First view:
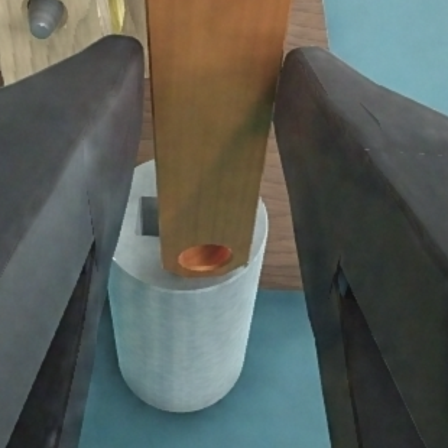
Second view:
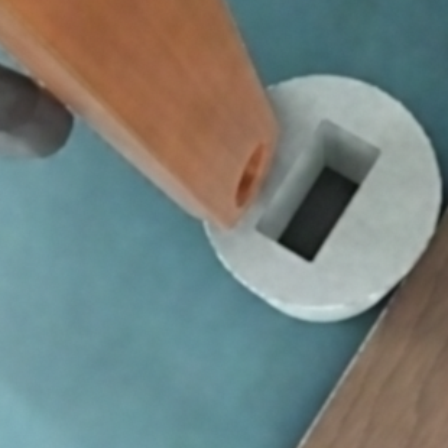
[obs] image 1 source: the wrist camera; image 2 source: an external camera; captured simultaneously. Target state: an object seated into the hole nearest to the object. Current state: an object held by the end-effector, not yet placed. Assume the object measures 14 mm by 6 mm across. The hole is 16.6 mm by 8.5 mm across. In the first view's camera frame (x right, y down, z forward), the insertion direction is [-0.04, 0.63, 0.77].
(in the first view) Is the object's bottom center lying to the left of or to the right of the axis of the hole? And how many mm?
right, 3.6 mm

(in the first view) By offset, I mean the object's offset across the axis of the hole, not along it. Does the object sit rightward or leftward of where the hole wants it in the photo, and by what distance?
Rightward, 3.6 mm

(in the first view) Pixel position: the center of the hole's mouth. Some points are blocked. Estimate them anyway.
(184, 217)

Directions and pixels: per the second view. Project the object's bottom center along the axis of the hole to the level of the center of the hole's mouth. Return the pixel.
(239, 179)

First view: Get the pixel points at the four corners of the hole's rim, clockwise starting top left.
(139, 196), (231, 200), (230, 240), (134, 235)

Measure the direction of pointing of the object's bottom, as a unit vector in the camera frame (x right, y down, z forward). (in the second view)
[0.25, 0.13, 0.96]

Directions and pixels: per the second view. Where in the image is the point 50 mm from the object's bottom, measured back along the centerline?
(124, 16)

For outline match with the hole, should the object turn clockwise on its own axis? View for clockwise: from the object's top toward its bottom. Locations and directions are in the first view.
yes

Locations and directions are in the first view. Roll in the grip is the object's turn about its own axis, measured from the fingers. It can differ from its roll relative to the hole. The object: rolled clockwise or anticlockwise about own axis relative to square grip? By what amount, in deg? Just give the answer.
anticlockwise, 7 degrees

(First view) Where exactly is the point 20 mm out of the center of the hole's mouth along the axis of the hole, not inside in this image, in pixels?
(185, 141)

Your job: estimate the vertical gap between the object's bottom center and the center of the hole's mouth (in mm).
0.5 mm

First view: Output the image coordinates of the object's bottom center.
(203, 261)

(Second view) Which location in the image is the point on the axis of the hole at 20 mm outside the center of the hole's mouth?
(314, 156)

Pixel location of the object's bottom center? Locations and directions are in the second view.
(239, 178)

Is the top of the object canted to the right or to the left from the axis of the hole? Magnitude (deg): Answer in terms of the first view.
left, 1 degree

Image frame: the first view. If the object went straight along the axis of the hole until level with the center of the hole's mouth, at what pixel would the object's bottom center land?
(203, 263)

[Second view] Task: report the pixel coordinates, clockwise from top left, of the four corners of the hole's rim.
(323, 116), (383, 150), (311, 264), (253, 229)

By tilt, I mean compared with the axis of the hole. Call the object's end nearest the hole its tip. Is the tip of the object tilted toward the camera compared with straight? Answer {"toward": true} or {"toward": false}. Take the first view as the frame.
{"toward": false}

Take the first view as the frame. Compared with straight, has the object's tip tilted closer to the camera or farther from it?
Farther from the camera.

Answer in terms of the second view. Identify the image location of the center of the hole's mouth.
(317, 190)

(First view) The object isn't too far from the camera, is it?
No, it isn't.

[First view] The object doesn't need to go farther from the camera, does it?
Yes, it does.
